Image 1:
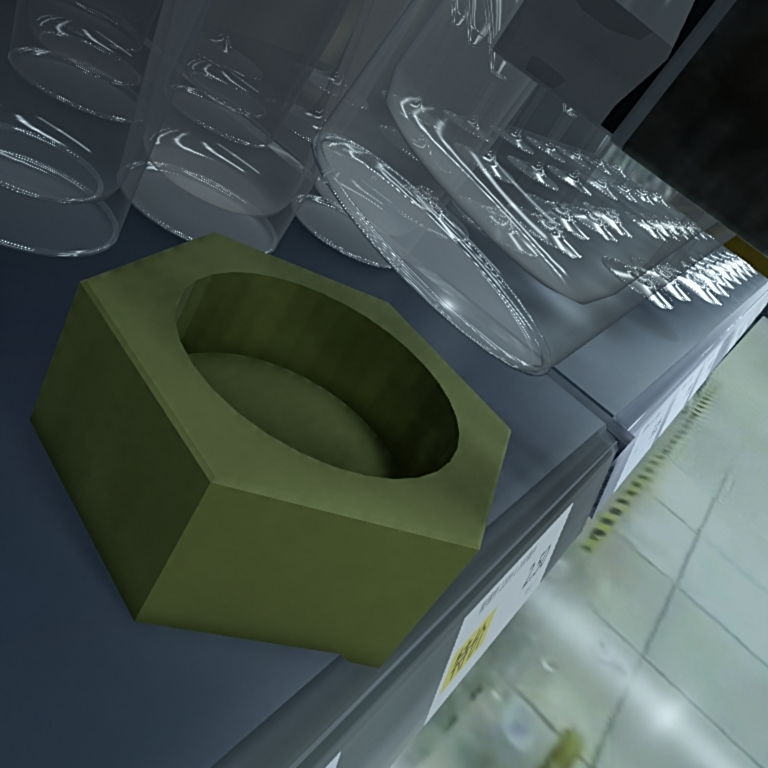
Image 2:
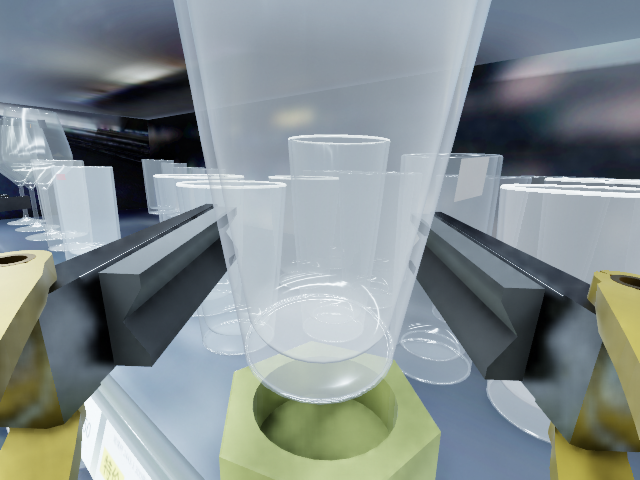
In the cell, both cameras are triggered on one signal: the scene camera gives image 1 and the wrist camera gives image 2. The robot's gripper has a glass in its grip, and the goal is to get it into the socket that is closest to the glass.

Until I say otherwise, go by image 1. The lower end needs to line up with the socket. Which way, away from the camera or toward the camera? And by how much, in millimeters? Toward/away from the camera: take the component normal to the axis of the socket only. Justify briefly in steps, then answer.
Image 1: lower end at (430, 257), socket at (326, 364)
Image 2: lower end at (319, 340), socket at (325, 397)
Let g be the gap along the axis, d the offset away from image 1's camera, and s the offset to the right in image 1
s ≈ 6.7 mm
In image 1 it looks 27.8 mm out along the axis: 0.88 g + 0.47 d - 0.01 s = 27.8
In image 2 it looks -3.2 mm across the axis (right is positive): 0.97 d - 0.24 s = -3.2
Solving: g = 32.5 mm, d = -1.6 mm
Answer: Away, 1.6 mm
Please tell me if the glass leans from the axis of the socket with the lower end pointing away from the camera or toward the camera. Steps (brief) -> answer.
If it were straight, the glass would be seen about 73° from end-on
It's seen about 78° from end-on
Its back end leans 78 - 73 = 5° away from the camera, so its lower end points toward the camera
Answer: Toward
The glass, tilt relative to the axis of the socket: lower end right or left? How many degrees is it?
Left, 13 degrees
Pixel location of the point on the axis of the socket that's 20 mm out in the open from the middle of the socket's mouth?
(371, 288)
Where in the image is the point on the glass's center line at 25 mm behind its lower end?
(529, 159)
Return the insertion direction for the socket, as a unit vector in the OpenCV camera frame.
[-0.49, 0.75, 0.45]
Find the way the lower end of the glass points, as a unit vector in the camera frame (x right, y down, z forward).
[-0.68, 0.64, 0.36]
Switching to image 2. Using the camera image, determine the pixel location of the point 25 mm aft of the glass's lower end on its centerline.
(320, 292)
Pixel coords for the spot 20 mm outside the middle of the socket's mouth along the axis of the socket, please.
(326, 358)
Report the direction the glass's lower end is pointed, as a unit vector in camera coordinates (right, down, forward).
[-0.03, 0.89, 0.45]
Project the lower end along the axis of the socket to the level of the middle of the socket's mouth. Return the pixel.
(317, 406)
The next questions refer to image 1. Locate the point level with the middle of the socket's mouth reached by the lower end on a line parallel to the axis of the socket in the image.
(352, 383)
